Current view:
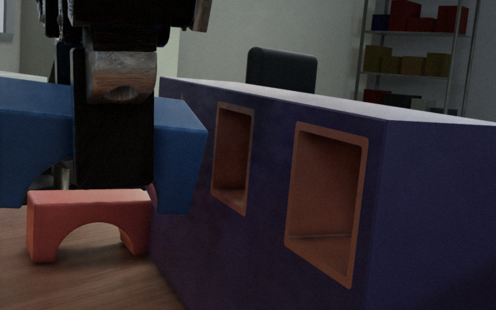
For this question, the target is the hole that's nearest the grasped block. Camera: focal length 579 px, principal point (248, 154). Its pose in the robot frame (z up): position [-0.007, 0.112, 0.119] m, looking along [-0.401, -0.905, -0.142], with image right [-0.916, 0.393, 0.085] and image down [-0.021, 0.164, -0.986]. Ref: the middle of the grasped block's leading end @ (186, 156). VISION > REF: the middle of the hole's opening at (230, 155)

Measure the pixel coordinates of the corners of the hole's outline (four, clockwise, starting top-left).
(219, 106), (251, 115), (243, 209), (212, 189)

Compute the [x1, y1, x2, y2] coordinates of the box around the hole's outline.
[212, 106, 251, 209]

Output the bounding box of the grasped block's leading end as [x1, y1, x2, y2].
[167, 99, 209, 217]

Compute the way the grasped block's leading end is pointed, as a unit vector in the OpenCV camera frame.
[0.90, 0.09, 0.42]

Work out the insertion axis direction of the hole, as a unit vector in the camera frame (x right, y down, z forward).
[0.92, 0.02, 0.40]

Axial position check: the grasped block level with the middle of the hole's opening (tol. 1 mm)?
no

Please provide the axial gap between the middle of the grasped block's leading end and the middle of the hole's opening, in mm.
15.5 mm

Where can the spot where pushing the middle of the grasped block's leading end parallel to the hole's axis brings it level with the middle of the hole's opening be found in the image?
(230, 157)

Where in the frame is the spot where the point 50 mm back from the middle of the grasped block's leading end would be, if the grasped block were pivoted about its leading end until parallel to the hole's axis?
(23, 152)

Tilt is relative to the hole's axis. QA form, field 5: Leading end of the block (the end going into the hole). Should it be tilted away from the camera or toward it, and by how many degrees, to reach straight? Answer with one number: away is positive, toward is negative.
-2°

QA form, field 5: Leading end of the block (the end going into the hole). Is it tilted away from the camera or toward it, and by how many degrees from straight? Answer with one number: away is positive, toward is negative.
2°

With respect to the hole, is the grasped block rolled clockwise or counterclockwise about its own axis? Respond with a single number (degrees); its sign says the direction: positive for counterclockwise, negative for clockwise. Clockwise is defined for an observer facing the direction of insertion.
-15

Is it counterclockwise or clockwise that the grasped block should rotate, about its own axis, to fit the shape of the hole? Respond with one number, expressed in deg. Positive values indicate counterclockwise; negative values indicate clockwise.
15

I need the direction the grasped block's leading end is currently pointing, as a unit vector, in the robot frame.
[-1.00, -0.02, -0.07]

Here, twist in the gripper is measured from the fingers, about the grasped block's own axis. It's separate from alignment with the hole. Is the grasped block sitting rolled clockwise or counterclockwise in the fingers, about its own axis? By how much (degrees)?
clockwise, 12 deg

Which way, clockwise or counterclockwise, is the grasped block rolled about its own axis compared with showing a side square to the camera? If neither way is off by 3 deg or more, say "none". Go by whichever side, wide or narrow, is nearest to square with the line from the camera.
clockwise

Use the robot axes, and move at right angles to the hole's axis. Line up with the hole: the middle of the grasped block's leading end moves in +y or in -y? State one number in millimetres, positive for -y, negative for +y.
0.1

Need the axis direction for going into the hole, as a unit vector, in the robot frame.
[-1.00, 0.00, 0.00]
